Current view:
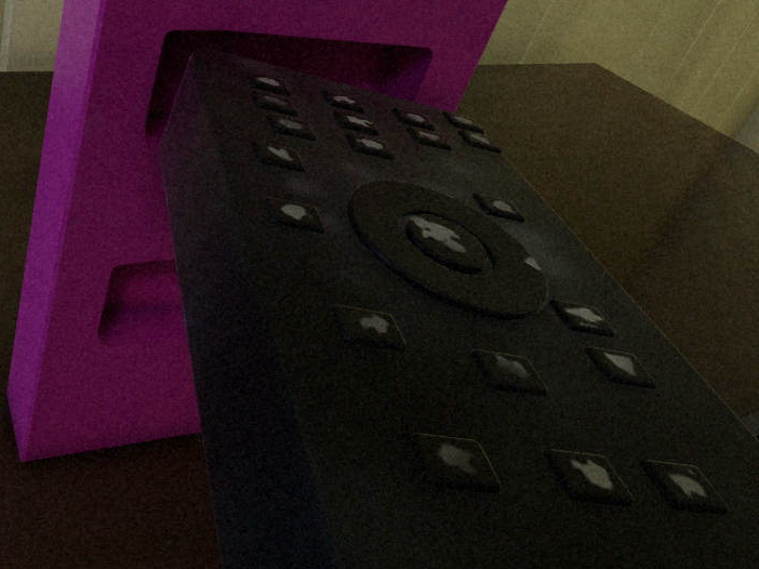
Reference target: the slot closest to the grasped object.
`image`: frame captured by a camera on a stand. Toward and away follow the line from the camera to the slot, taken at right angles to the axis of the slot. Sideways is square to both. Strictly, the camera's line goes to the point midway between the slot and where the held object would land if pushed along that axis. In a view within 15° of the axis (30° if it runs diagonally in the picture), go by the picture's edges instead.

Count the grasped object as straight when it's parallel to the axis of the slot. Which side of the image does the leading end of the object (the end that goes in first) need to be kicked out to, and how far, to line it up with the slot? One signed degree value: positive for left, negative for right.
8°

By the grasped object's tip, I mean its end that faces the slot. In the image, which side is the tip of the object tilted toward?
Right

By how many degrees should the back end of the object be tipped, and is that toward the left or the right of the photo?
8°, toward the right.

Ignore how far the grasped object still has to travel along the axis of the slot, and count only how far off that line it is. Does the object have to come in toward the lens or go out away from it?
in

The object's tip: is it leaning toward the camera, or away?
away

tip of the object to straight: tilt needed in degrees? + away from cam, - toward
-12°

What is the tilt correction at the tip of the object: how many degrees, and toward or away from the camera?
12° toward the camera

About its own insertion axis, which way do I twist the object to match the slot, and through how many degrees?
Counterclockwise, through 5 degrees.
